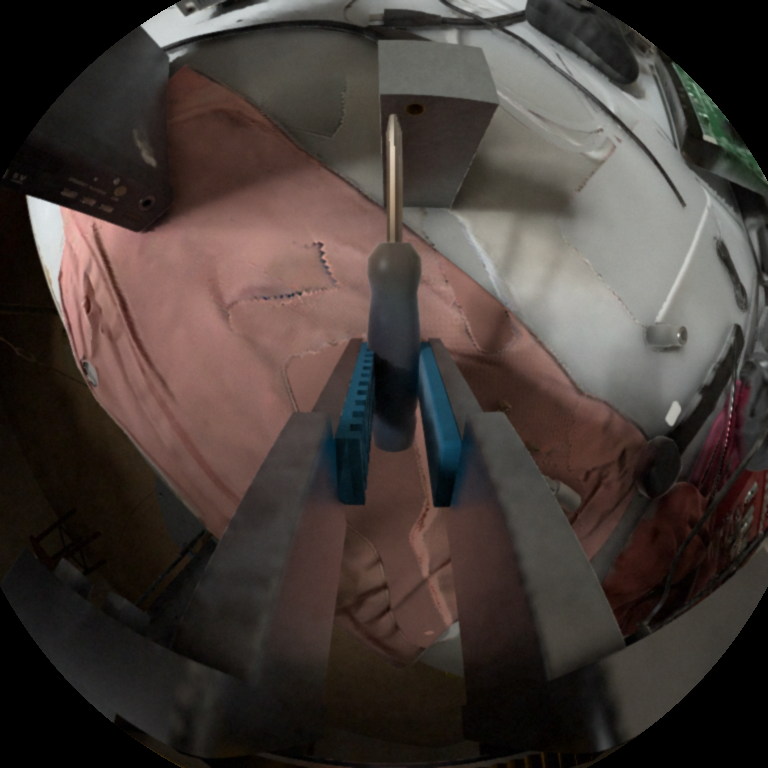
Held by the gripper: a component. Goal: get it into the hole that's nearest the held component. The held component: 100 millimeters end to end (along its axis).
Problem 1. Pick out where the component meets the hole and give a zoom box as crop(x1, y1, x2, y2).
crop(310, 60, 460, 210)
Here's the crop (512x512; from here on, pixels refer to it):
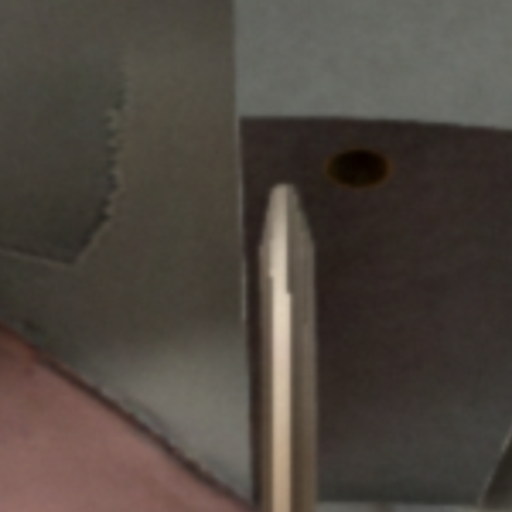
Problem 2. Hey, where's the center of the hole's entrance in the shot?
x=358, y=169
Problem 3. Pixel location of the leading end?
x=285, y=184
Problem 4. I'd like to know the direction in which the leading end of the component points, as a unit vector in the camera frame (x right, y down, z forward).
[-0.01, -0.88, -0.47]
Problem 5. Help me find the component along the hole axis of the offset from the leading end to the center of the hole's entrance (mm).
1.8 mm
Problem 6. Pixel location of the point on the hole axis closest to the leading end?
x=359, y=184
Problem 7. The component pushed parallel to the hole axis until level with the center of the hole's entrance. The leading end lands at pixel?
x=284, y=169
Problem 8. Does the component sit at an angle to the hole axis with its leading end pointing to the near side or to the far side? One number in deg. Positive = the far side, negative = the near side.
-20
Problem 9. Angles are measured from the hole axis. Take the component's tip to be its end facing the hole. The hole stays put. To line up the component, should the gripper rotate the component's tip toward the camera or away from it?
Rotate the tip 20° away from the camera.
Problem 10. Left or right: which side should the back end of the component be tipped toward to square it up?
Right
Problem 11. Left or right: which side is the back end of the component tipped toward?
Left
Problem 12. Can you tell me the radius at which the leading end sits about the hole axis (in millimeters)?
5.5 mm
